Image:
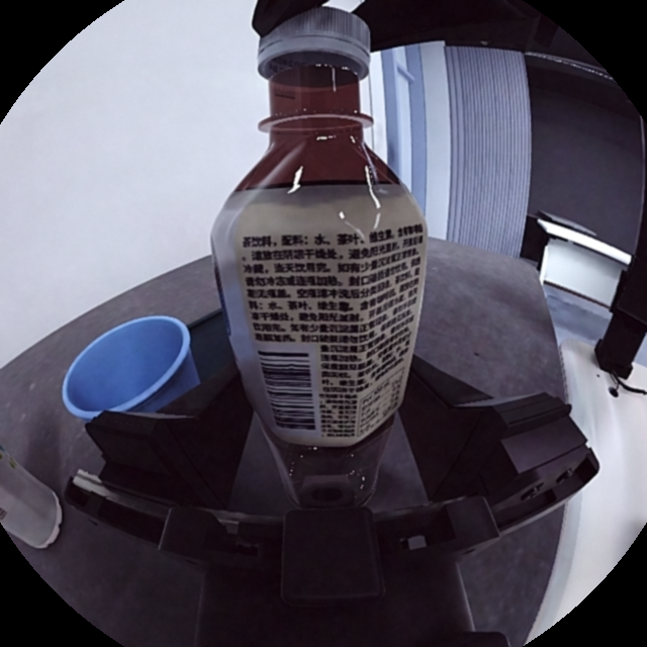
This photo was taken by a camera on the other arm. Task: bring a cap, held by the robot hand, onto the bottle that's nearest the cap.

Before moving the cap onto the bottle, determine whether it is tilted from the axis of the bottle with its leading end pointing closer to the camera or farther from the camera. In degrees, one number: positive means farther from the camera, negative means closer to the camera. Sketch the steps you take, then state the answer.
Leading end at (313, 71)
10 mm back along its center line: (314, 43)
If it were straight, that would be at (312, 43)
The difference has a component of 0.4 px farther from the camera
At about 1.45 px/mm, that's 0.4 / 1.45 = 0.3 mm
Its top leans asin(0.3 / 10) = 2° that way, so its leading end points closer to the camera
So: -2

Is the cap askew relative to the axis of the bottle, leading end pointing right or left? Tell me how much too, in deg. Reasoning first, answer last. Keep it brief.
Leading end at (313, 71)
10 mm back along its center line: (314, 43)
If it were straight, that would be at (312, 43)
The difference has a component of 2.6 px right
At about 3.68 px/mm, that's 2.6 / 3.68 = 0.7 mm
Its top leans asin(0.7 / 10) = 4° that way, so its leading end points left
So: Left, 4°
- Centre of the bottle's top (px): (313, 79)
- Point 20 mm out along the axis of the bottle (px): (311, 25)
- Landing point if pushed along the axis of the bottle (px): (313, 79)
